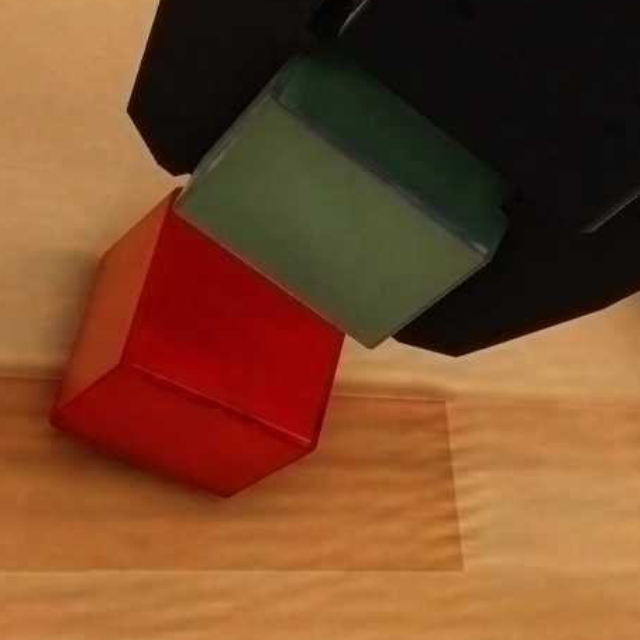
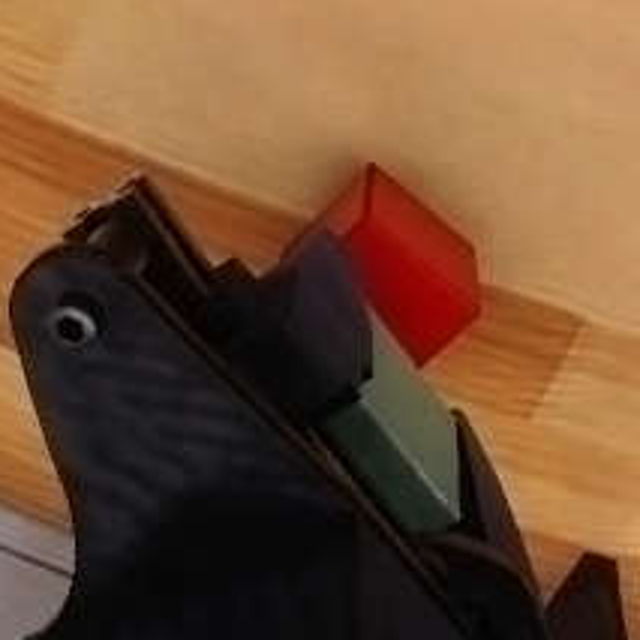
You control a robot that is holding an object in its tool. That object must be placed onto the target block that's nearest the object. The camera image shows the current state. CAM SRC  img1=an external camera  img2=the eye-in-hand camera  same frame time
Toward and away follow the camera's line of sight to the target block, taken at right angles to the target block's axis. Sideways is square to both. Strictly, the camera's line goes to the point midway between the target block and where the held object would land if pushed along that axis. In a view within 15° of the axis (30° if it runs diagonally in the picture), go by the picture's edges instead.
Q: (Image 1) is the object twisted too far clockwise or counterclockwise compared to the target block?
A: clockwise
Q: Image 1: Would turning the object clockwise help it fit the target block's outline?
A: No.
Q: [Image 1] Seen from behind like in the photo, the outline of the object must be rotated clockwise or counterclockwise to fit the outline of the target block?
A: counterclockwise
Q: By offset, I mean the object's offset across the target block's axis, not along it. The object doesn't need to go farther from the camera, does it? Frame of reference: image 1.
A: Yes, it does.
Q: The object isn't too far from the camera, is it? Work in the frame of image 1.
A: No, it isn't.
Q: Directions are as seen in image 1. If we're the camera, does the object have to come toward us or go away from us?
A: away from us
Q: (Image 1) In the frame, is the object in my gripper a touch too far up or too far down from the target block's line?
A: up
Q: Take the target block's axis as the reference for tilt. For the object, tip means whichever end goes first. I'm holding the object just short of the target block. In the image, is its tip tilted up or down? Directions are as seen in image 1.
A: Down
